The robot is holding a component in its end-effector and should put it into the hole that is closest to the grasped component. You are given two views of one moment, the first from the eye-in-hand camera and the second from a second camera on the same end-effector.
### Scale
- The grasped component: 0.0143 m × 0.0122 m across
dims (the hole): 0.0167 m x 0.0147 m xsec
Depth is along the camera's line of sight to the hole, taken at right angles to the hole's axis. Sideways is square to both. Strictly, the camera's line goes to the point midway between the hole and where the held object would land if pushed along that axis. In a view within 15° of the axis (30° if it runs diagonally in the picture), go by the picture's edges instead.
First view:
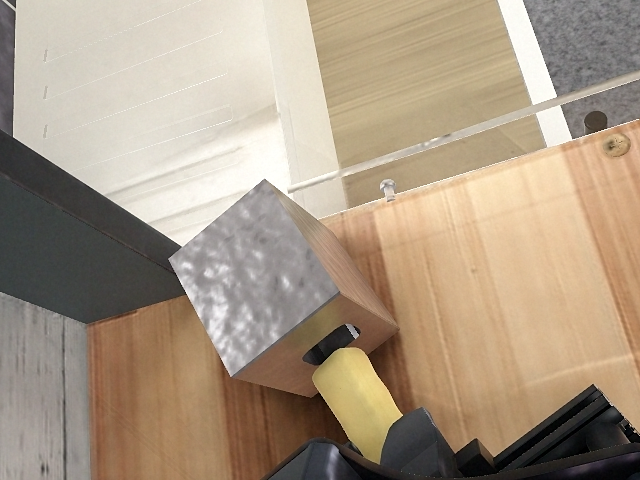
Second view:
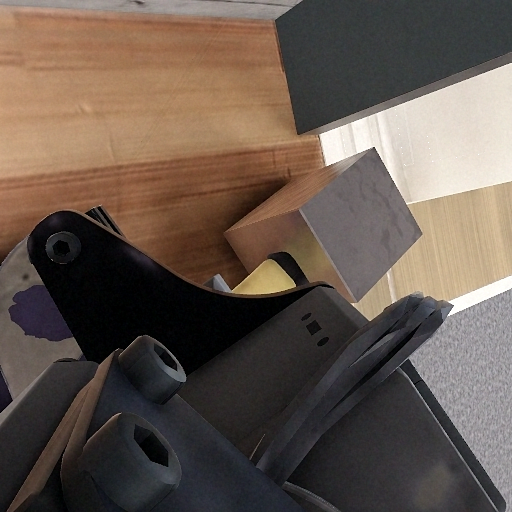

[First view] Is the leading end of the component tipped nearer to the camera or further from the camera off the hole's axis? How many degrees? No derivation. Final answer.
nearer, 1°

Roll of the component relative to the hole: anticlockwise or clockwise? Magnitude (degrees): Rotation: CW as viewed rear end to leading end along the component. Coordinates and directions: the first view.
anticlockwise, 20°

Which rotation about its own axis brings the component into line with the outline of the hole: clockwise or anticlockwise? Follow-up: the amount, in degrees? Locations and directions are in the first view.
clockwise, 20°

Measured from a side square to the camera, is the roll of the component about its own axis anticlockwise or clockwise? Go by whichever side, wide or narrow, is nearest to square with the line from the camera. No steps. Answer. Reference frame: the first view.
anticlockwise
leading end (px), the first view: [333, 359]
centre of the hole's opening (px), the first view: [331, 345]
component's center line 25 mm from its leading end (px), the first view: [384, 438]
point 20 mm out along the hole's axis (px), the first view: [370, 406]
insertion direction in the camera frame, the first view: [-0.49, -0.73, 0.48]
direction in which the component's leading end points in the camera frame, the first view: [-0.51, -0.73, 0.46]
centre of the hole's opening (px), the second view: [289, 272]
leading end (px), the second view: [280, 275]
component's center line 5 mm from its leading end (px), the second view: [270, 284]
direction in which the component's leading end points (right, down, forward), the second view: [0.67, -0.56, 0.48]
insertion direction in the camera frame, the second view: [0.66, -0.55, 0.50]
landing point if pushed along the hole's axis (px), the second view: [287, 268]
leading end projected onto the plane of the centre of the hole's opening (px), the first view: [326, 348]
